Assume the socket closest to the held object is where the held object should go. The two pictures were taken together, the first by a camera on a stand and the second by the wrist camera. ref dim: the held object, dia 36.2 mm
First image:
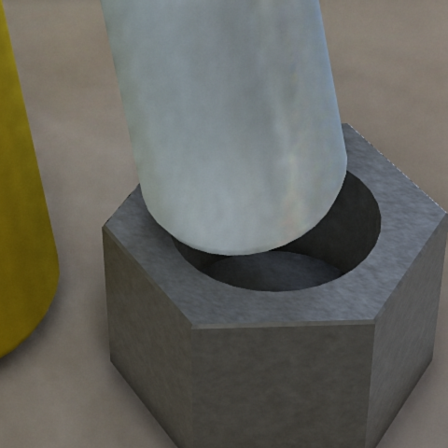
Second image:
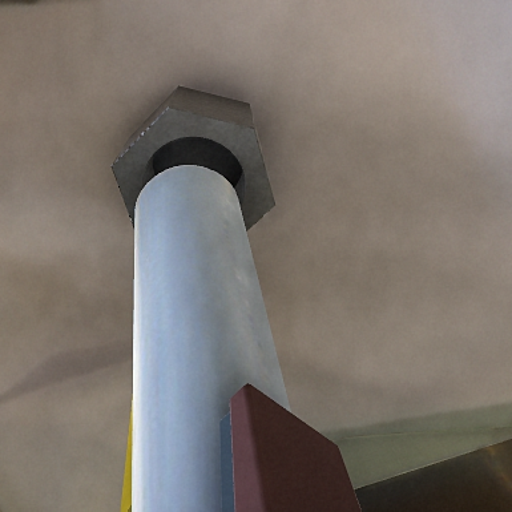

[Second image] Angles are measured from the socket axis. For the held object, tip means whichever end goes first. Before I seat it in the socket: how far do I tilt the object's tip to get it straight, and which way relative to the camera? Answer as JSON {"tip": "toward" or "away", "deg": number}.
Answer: {"tip": "away", "deg": 5}

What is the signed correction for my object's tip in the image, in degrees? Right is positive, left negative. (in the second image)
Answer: 9°

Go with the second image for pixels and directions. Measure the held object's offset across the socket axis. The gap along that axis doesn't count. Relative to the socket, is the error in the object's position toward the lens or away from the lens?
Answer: Away from the lens

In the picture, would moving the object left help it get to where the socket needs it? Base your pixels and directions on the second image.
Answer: No

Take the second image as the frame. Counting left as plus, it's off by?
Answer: 1.1 mm

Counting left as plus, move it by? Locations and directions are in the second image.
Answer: -1.1 mm
